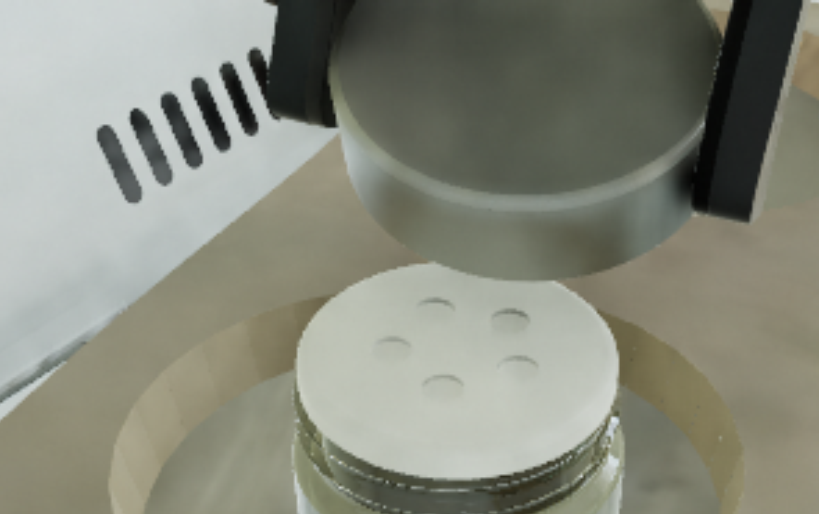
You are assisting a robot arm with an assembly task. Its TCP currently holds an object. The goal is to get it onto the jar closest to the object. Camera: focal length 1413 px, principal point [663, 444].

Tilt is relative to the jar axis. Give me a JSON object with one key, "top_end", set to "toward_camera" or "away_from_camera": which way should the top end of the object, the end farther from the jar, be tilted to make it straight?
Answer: {"top_end": "away_from_camera"}
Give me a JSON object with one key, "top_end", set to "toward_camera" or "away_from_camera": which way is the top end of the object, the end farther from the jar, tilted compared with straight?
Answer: {"top_end": "toward_camera"}
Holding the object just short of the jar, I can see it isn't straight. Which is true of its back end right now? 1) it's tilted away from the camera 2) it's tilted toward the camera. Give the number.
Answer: 2
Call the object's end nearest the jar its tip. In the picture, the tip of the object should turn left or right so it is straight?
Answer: left
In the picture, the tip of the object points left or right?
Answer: right
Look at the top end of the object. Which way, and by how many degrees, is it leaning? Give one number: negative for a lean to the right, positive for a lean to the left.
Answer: +4°
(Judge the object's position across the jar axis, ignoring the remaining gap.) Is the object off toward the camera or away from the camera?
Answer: away from the camera
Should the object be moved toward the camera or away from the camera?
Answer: toward the camera
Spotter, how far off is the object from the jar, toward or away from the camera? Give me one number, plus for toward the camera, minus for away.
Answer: -11.3 mm
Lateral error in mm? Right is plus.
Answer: 9.0 mm
